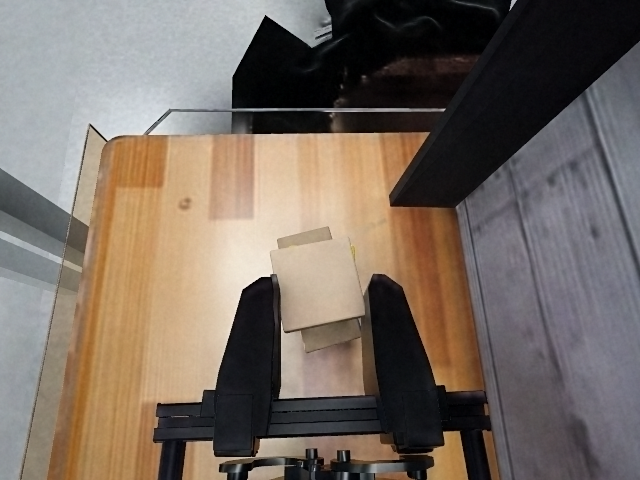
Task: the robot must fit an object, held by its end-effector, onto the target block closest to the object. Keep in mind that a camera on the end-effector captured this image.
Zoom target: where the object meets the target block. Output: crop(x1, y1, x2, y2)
crop(210, 210, 410, 410)
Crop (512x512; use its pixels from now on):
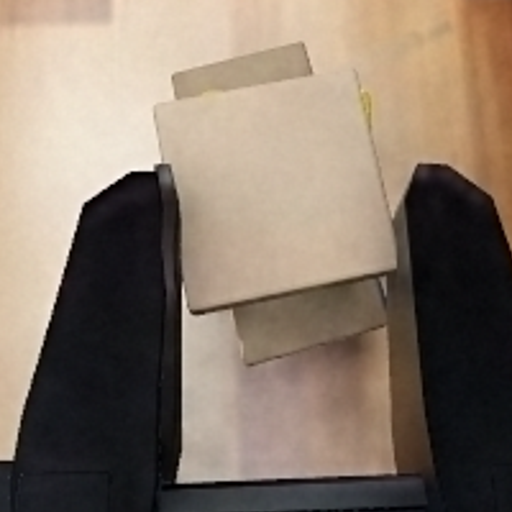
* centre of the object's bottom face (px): (270, 200)
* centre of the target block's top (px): (288, 167)
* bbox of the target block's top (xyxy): [199, 88, 379, 252]
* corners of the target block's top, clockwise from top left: (200, 88), (371, 88), (379, 249), (199, 252)
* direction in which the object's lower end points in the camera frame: [-0.07, 0.28, 0.96]
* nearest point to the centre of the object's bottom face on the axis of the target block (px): (294, 148)
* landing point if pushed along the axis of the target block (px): (266, 215)
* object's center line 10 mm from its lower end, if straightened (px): (273, 187)
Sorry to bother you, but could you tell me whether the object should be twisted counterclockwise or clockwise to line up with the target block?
Clockwise
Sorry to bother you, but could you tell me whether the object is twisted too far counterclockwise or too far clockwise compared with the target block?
Counterclockwise
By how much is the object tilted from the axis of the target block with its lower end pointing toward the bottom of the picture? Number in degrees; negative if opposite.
-2
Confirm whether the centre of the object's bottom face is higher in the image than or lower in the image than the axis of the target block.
lower
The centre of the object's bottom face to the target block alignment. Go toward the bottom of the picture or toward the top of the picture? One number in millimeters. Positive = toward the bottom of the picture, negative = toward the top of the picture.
-8.1
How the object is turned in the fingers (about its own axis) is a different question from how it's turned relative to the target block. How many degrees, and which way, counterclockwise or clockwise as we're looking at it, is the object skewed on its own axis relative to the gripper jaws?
11 degrees counterclockwise
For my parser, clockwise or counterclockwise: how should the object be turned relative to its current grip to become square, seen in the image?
clockwise
